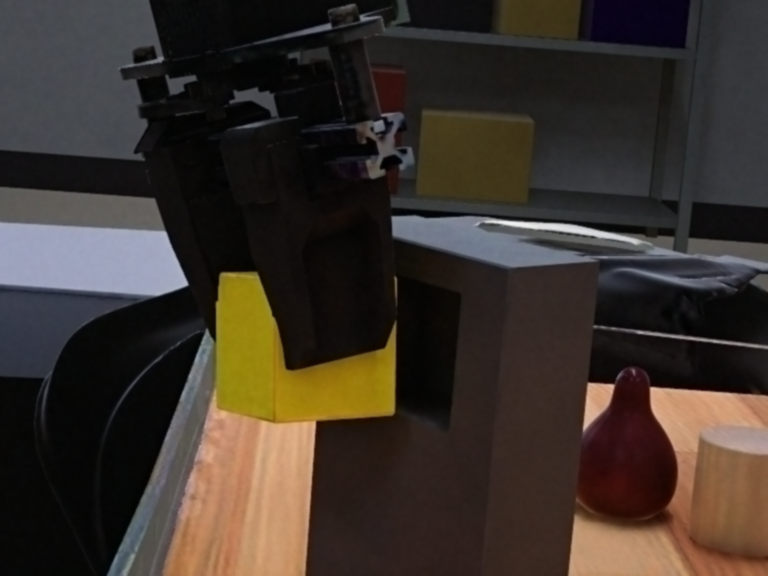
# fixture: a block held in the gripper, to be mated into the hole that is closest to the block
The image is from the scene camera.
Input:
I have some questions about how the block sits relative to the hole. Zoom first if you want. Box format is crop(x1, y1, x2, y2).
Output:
crop(230, 150, 530, 450)
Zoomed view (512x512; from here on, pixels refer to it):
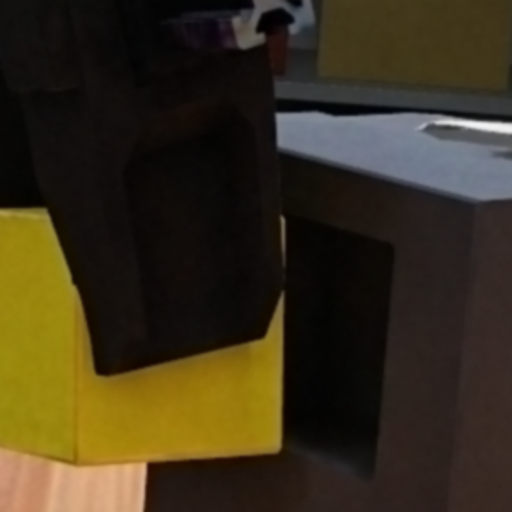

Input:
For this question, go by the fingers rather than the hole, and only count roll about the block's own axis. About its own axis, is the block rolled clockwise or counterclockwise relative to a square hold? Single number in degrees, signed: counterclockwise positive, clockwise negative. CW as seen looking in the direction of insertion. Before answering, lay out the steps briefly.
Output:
Across its leading end, its midline runs from x=226, y=441 to x=228, y=209
Square in the fingers, that would run from x=227, y=441 to x=228, y=209
So it's rolled about 1° clockwise
Answer: -1

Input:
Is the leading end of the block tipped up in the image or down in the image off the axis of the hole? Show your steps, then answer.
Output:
Leading end at x=227, y=325
20 mm back along its center line: x=89, y=331
If it were straight, that would be at x=101, y=339
The difference has a component of 9.0 px up in the image
At about 8.1 px/mm, that's 9.0 / 8.1 = 1.1 mm
Its tail end leans asin(1.1 / 20) = 3° that way, so its leading end points down in the image
Answer: Down

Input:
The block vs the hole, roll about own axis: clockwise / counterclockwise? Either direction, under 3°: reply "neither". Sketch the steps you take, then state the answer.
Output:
Across its leading end, its midline runs from x=226, y=441 to x=228, y=209
Matched to the hole, that would run from x=217, y=438 to x=237, y=211
So it's rolled about 8° counterclockwise
Answer: Counterclockwise

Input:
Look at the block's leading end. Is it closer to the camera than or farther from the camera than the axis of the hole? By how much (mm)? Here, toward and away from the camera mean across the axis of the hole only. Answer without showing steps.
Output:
8.6 mm farther

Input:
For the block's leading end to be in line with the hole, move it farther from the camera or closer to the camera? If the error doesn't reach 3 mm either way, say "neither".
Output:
Closer

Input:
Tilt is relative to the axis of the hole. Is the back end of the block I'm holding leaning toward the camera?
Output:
No.

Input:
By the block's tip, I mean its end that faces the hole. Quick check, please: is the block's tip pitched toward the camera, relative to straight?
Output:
Yes

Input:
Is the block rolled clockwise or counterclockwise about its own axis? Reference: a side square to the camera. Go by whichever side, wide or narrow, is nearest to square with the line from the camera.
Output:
Clockwise
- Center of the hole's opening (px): x=309, y=339
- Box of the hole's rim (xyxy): [229, 201, 395, 483]
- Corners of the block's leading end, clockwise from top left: x=173, y=204, x=287, y=214, x=284, y=454, x=171, y=429
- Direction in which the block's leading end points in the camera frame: [0.85, -0.02, 0.52]
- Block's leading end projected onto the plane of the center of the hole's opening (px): x=263, y=321
